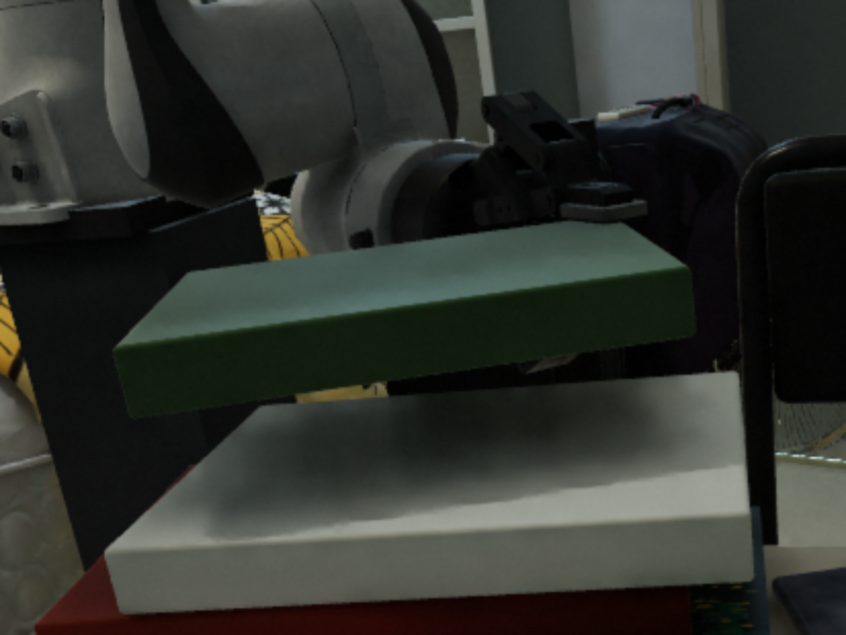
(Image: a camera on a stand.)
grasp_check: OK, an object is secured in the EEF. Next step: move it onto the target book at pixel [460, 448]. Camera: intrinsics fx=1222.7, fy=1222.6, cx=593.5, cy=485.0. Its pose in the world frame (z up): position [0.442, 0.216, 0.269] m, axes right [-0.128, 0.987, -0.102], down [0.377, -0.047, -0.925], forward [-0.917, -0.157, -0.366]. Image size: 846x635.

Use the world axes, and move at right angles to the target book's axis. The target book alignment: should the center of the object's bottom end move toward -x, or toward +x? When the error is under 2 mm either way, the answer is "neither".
+x

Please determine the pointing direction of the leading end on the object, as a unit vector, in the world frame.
[0.03, 0.01, -1.00]

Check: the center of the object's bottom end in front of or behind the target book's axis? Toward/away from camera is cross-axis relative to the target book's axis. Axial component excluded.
behind

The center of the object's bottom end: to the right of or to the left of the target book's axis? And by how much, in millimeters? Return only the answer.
9.1 mm left

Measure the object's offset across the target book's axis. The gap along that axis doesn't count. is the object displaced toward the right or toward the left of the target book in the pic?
toward the left

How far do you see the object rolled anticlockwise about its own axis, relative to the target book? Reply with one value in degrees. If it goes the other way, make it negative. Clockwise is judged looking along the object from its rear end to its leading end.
14

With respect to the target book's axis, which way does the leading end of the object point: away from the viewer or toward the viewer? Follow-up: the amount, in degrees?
2 deg toward

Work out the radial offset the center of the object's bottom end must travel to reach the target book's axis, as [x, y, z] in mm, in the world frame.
[31.9, 19.1, 0.0]

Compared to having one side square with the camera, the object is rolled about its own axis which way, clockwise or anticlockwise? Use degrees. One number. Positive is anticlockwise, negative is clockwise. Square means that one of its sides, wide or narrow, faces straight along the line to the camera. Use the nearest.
-1

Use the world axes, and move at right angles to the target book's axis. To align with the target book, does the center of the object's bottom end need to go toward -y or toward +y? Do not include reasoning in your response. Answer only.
+y

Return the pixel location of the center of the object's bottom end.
(416, 331)

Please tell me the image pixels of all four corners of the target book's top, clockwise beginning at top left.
(100, 551), (258, 404), (738, 369), (750, 512)

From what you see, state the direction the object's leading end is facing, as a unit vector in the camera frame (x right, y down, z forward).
[0.11, 0.93, 0.34]

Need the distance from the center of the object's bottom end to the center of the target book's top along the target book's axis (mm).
35.7

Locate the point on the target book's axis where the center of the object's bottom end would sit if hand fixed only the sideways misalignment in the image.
(445, 351)

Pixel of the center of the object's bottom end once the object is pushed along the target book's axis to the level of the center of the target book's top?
(430, 422)

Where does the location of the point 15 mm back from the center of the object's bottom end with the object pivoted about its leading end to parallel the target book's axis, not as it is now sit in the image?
(409, 291)
